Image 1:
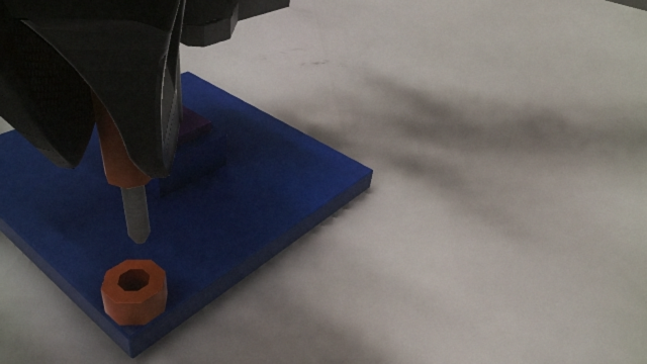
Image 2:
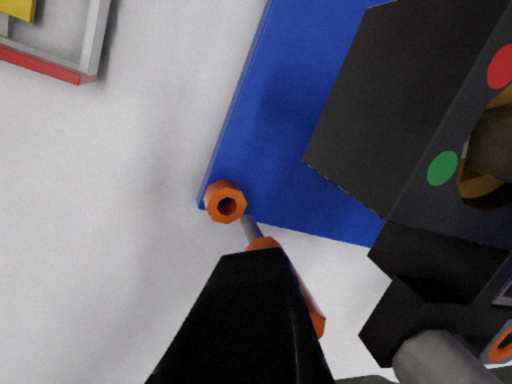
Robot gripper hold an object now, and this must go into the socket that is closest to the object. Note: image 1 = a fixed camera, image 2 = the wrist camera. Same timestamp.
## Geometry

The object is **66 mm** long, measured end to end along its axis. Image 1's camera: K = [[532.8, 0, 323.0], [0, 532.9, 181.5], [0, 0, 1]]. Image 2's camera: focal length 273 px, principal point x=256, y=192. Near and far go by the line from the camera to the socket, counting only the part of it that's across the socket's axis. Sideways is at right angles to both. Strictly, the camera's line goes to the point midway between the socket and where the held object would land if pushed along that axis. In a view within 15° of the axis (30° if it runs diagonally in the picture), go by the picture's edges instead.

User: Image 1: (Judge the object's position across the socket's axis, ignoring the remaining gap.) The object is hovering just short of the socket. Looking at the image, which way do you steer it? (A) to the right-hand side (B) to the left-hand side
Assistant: B
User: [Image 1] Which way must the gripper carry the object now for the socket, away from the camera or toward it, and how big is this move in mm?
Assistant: Toward the camera, 5 mm.
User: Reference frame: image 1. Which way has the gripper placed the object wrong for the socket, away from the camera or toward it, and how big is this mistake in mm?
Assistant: Away from the camera, 5 mm.
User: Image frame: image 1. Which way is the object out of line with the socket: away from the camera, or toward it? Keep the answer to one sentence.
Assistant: It is out of line away from the camera.
